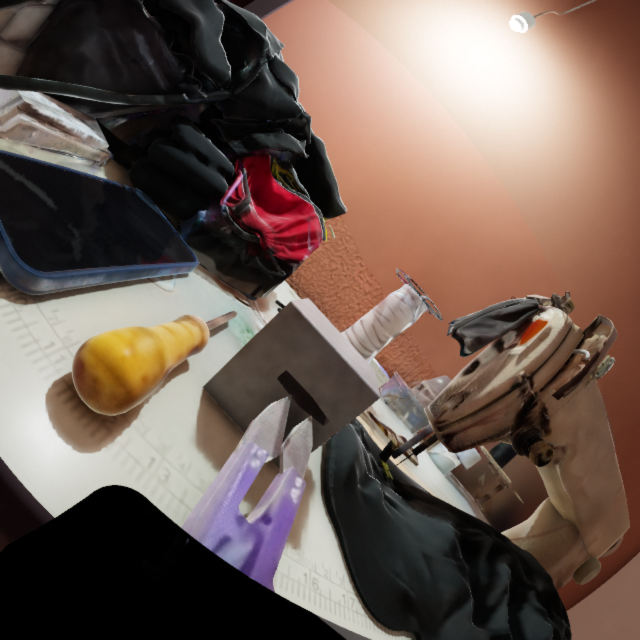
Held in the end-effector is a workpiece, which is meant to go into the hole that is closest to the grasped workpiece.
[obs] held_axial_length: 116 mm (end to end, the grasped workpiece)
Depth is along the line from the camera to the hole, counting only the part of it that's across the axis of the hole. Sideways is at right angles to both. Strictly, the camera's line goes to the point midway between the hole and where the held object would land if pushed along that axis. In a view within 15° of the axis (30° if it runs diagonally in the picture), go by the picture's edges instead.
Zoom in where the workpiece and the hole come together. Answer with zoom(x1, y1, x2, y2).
zoom(80, 300, 390, 610)
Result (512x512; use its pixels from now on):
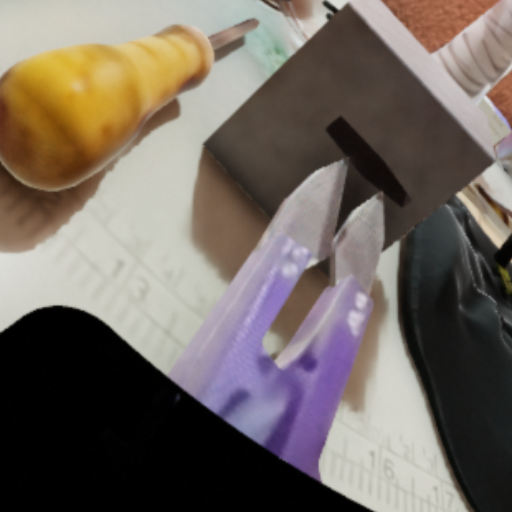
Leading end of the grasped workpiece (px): [364, 175]
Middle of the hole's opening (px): [369, 164]
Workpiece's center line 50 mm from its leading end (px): [292, 315]
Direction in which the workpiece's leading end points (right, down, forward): [0.21, -0.30, 0.93]
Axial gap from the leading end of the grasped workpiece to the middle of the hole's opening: 9.0 mm
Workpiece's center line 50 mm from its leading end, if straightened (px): [315, 271]
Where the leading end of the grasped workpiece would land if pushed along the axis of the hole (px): [369, 163]
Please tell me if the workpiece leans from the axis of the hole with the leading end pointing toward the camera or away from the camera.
Toward
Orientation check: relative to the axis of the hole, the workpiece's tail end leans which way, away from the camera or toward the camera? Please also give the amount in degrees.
Away, 14°
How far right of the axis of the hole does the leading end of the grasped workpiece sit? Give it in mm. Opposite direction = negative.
0.0
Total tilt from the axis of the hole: 14°
